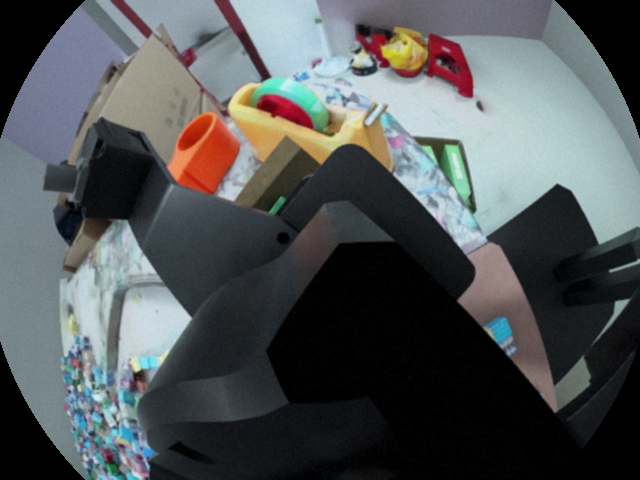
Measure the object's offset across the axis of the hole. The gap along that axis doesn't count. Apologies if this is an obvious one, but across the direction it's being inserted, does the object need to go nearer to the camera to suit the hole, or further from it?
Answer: further

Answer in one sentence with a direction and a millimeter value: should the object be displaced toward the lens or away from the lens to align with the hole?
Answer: It should be displaced 3.7 mm away from the lens.

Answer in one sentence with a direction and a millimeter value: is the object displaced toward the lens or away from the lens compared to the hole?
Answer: It is displaced 3.7 mm toward the lens.
